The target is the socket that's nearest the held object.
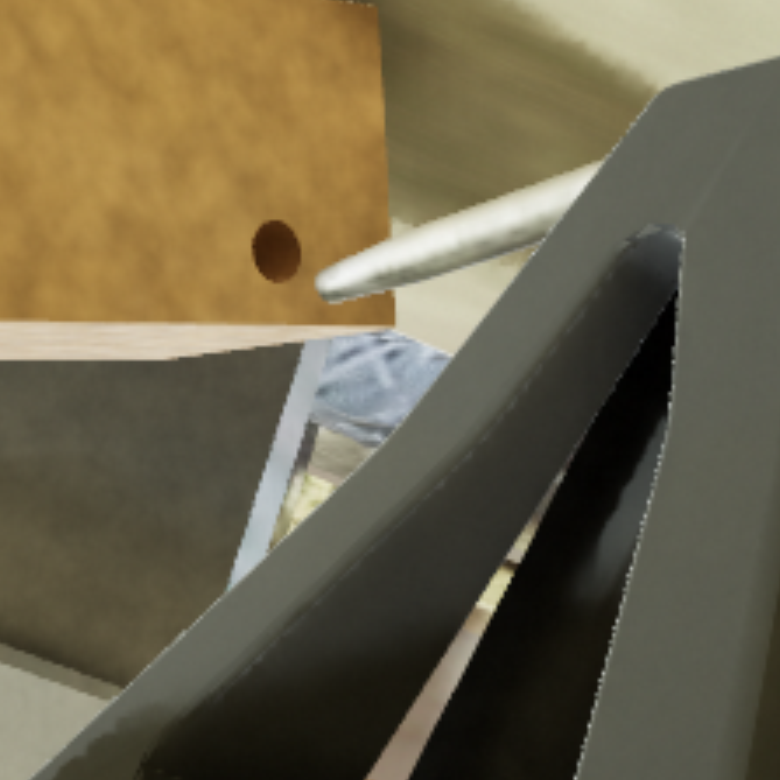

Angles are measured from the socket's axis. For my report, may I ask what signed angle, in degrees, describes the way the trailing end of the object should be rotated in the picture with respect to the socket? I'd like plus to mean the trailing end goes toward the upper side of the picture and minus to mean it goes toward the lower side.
-6.6°

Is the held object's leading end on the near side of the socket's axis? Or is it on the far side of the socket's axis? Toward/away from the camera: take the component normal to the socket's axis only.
far side

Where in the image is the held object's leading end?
(329, 285)

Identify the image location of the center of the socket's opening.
(276, 251)

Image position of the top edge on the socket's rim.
(271, 219)

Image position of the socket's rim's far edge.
(300, 247)

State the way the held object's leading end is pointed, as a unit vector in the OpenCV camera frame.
[-0.63, 0.23, 0.74]

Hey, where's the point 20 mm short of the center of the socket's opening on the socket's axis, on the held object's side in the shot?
(434, 221)

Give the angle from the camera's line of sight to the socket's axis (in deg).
41.3

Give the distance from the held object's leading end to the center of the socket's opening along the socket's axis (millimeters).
2

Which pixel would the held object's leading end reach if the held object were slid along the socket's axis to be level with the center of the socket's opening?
(315, 288)

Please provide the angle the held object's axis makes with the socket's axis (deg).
6.7
